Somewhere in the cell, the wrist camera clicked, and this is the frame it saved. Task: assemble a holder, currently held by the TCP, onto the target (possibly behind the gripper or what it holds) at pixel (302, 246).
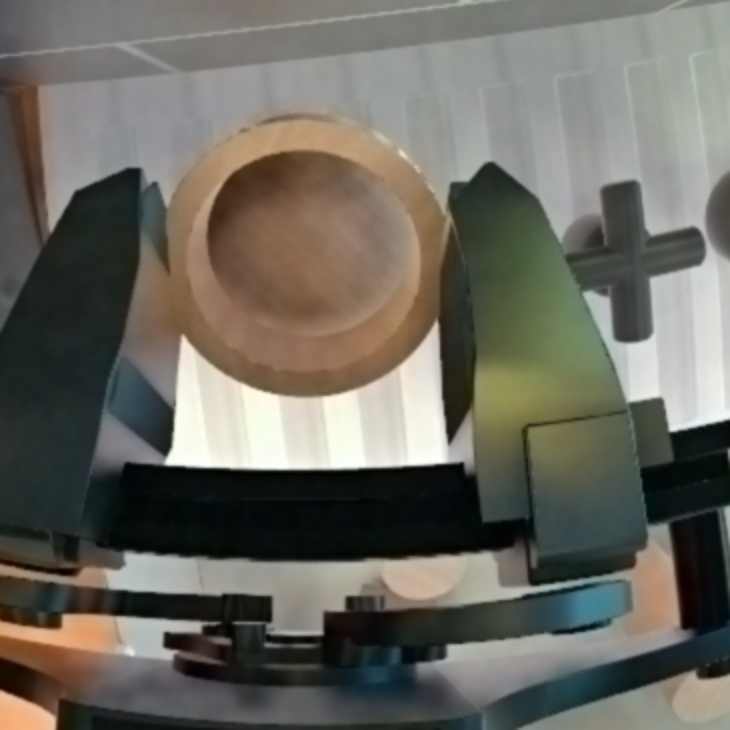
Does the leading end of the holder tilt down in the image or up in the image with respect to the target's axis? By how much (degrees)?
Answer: up, 6°
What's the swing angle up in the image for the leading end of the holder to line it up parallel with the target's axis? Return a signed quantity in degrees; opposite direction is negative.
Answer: -6
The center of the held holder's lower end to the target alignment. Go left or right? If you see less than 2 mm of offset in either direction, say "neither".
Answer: neither
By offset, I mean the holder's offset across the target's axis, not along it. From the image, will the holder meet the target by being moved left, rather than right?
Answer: Yes
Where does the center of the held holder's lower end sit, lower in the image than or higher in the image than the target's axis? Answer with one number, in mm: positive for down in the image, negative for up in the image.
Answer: -1.5
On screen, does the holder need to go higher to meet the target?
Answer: No
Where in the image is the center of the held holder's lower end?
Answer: (308, 240)
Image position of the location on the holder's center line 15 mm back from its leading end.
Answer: (303, 264)
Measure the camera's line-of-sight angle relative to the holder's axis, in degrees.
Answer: 13°
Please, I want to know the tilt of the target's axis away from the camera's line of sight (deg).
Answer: 8°
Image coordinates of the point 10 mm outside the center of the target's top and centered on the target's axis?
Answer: (299, 254)
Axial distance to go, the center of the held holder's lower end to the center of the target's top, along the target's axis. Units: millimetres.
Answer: Unclear when looking along the axis: probably 0 to 10 mm. A look from the side would help.
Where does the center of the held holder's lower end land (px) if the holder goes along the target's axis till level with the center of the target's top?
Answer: (309, 237)
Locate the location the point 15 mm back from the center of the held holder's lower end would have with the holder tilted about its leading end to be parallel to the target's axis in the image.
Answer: (304, 254)
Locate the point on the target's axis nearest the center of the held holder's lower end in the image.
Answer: (301, 250)
